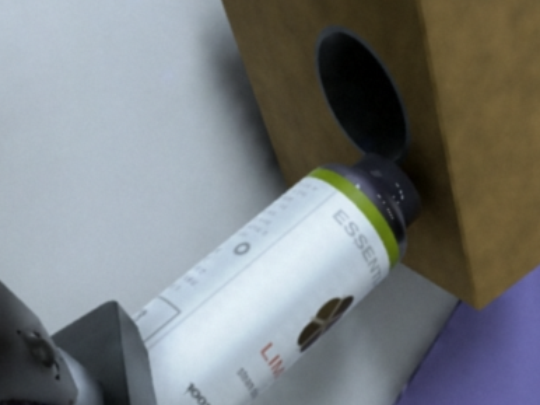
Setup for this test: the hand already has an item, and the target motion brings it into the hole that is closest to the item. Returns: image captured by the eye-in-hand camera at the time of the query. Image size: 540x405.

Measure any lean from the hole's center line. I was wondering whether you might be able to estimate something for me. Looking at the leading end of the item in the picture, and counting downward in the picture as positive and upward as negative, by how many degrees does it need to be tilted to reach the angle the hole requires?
+8.1°
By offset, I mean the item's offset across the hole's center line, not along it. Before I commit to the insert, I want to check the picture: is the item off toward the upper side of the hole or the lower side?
It's off toward the lower side in the picture.
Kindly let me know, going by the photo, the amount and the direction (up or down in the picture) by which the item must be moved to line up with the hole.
Up, 17.4 mm
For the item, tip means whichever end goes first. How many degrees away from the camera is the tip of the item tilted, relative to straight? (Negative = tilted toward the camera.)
1.5°
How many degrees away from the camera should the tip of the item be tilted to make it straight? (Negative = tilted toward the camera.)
-1.5°
